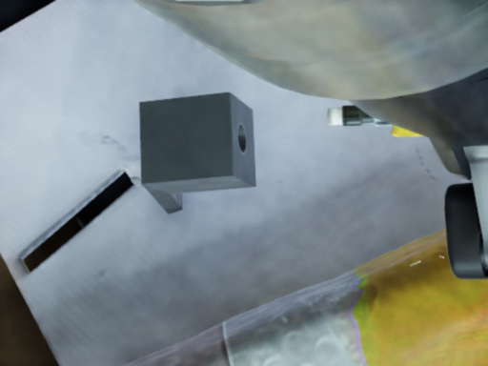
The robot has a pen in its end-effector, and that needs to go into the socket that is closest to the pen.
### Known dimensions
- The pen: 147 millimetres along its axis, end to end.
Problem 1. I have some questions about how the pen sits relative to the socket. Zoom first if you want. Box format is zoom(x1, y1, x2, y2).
zoom(190, 30, 410, 250)
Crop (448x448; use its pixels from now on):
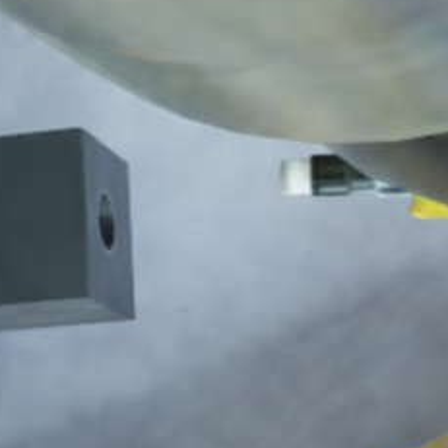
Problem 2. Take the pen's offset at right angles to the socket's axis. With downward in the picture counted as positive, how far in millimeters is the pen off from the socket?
-4.8 mm
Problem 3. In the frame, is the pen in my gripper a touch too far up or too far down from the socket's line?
up
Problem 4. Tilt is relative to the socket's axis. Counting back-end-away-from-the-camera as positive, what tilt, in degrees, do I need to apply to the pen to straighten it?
-4.7 degrees
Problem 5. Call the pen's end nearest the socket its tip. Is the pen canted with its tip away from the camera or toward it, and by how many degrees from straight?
Tip toward the camera, 4.7°
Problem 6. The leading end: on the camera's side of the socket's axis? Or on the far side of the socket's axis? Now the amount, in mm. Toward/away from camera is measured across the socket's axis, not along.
1.5 mm to the far side
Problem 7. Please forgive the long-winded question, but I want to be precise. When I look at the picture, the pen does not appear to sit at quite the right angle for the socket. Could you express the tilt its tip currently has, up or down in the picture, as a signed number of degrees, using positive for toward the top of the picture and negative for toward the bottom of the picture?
+4.2°
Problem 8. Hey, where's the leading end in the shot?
(281, 176)
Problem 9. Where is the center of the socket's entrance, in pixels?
(106, 221)
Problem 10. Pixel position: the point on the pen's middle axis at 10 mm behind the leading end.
(339, 174)
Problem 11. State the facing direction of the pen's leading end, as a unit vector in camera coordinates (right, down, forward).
[-0.98, 0.02, 0.18]
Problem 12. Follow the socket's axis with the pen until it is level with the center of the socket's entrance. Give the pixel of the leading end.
(106, 194)
